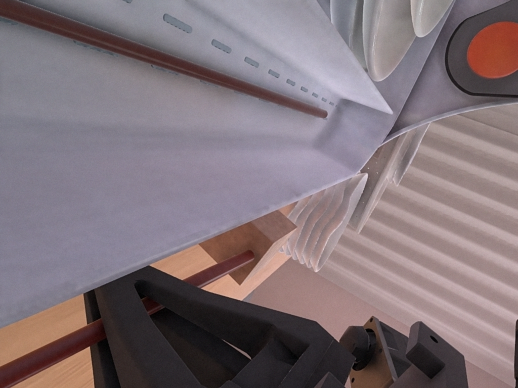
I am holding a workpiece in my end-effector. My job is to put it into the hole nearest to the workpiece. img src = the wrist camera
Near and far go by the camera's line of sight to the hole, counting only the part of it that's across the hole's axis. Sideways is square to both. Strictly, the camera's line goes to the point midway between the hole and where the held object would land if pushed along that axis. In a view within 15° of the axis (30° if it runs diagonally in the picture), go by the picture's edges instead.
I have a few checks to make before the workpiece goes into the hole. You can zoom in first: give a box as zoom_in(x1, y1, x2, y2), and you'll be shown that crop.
zoom_in(190, 210, 290, 310)
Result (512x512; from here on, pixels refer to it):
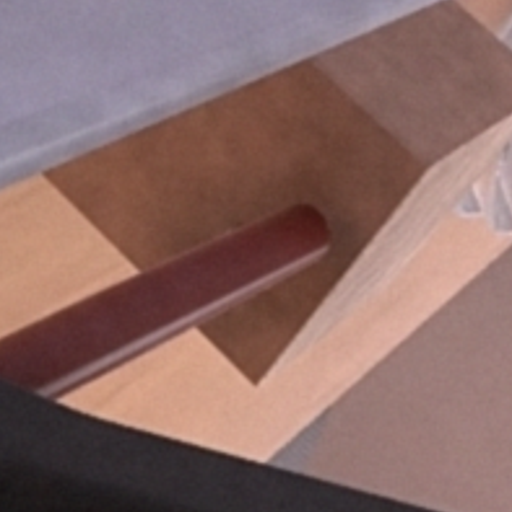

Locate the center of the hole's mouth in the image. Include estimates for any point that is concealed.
[251, 256]

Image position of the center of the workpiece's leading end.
[303, 232]

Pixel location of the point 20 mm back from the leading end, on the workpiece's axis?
[202, 282]

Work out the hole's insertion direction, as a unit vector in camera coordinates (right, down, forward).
[0.43, -0.13, 0.89]

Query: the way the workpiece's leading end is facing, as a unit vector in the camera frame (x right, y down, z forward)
[0.46, -0.08, 0.89]

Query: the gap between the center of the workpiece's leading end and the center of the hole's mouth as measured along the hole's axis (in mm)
2.4

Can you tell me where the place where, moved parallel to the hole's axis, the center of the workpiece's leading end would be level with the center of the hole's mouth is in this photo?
[313, 226]

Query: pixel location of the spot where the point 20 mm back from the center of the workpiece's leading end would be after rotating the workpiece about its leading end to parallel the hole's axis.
[207, 293]

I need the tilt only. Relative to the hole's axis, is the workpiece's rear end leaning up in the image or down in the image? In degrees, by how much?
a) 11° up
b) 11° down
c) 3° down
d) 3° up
d

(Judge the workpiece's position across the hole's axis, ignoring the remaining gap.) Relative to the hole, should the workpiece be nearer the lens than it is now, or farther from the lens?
Farther

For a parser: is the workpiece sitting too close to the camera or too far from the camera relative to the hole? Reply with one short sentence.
It is too close to the camera.
